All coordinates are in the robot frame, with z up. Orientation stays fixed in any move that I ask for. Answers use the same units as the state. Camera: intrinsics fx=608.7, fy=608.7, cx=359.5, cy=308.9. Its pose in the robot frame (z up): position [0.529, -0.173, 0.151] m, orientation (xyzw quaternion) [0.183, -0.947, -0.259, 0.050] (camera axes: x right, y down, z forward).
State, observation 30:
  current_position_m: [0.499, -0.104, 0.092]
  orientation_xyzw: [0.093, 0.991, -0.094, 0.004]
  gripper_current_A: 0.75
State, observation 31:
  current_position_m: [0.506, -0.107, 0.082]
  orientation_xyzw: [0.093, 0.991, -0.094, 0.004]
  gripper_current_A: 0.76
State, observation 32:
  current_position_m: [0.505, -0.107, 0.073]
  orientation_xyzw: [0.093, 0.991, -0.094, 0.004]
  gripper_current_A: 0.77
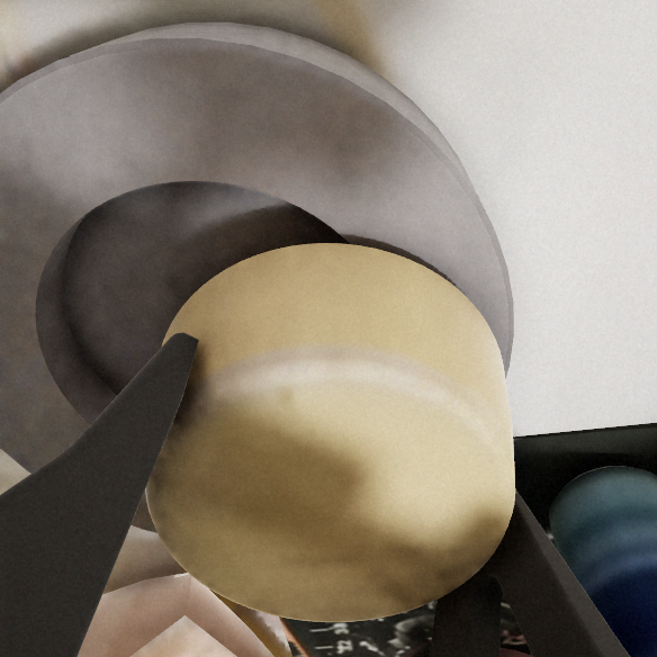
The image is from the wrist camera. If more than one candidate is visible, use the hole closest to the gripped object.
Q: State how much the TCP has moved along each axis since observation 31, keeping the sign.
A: [-0.001, 0.000, -0.009]
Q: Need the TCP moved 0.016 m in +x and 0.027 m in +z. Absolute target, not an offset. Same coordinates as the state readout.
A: [0.521, -0.107, 0.100]
